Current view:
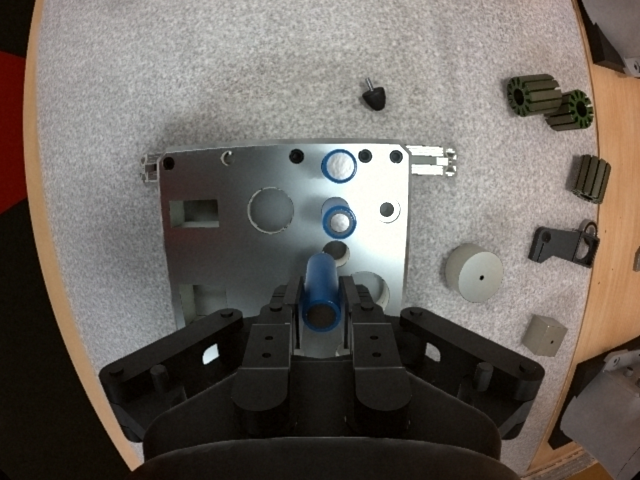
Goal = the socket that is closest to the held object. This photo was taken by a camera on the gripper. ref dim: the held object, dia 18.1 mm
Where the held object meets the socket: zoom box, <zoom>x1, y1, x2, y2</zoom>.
<zoom>280, 220, 380, 320</zoom>
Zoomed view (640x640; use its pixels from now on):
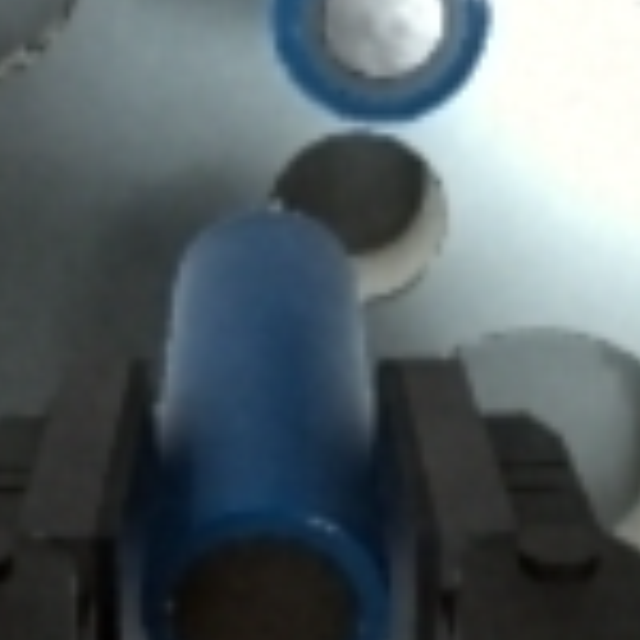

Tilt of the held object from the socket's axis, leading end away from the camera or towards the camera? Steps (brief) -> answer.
Leading end at [266, 291]
50 mm back along its center line: [265, 528]
If it were straight, that would be at [270, 483]
The difference has a component of 45.5 px away from the camera
At about 11.9 px/mm, that's 45.5 / 11.9 = 3.8 mm
Its rear end leans asin(3.8 / 50) = 4° that way, so its leading end points towards the camera
=> Towards

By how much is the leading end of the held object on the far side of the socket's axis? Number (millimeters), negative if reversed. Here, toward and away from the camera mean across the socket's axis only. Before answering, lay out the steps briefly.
Leading end at [266, 291], socket at [357, 217]
Gap along the axis ≈ 16.1 mm
Pushed straight in, it lands at [265, 247]
Its miss has a component of 20.0 px away from the camera
Scale that way ≈ 8.96 px/mm
Offset = 20.0 / 8.96 = 2.2 mm
=> 2.2

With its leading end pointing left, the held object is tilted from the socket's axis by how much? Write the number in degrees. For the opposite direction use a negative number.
-1

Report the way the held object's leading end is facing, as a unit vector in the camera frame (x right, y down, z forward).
[0.01, -0.29, 0.96]

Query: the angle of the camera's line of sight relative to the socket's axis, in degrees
15 degrees

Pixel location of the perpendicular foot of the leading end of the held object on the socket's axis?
[365, 259]

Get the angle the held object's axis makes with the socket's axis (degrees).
4 degrees
